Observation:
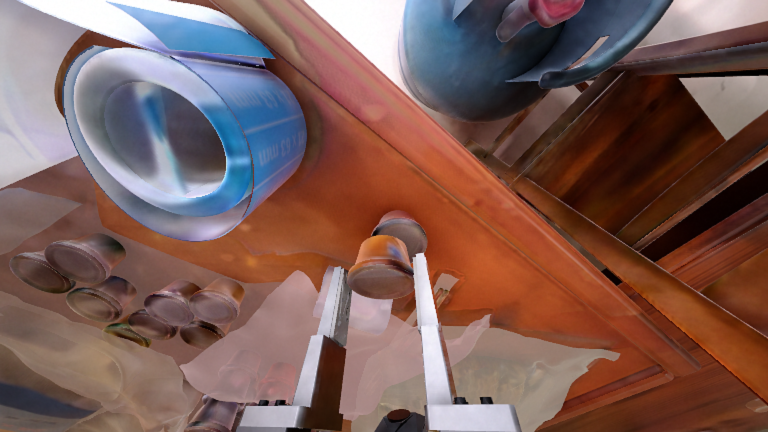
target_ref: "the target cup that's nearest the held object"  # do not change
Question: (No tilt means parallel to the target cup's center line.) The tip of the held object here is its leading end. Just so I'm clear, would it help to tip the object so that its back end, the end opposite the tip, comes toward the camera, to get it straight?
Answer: Yes

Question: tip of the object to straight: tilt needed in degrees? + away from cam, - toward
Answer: +17°

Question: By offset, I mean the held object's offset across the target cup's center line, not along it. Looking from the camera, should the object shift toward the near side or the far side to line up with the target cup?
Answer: Far side

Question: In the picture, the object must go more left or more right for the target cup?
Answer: More right

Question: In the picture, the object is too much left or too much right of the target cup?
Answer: Too much left

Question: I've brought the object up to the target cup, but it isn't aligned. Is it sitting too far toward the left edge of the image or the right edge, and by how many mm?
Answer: The left edge, 10 mm
